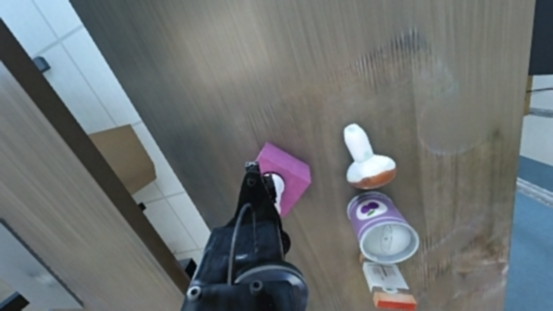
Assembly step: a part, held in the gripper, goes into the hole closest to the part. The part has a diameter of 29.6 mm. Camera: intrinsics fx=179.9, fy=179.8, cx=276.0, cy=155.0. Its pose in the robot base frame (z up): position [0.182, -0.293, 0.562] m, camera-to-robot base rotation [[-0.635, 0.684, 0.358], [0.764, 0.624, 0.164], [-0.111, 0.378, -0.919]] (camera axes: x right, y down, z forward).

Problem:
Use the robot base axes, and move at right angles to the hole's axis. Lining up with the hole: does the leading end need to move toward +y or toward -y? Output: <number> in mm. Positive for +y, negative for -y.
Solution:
-0.8
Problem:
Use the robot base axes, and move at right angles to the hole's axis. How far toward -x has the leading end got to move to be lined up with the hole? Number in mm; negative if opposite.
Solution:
-0.4
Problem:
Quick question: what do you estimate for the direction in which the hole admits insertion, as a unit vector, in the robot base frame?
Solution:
[0.00, 0.00, -1.00]
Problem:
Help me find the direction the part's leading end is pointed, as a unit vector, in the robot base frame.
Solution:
[0.05, 0.04, -1.00]
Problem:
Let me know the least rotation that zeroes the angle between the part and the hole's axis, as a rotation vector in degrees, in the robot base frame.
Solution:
[-2, 3, 0]
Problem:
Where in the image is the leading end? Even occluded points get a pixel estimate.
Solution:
x=271, y=185
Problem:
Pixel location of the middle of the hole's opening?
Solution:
x=271, y=183
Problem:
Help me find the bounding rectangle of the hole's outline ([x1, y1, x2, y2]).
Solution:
[257, 171, 285, 195]
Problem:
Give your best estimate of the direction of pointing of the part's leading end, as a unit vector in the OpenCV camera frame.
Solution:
[0.11, -0.32, 0.94]
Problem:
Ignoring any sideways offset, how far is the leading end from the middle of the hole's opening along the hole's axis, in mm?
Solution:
2.8 mm
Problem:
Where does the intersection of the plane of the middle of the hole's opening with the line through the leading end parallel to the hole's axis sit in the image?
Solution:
x=272, y=183
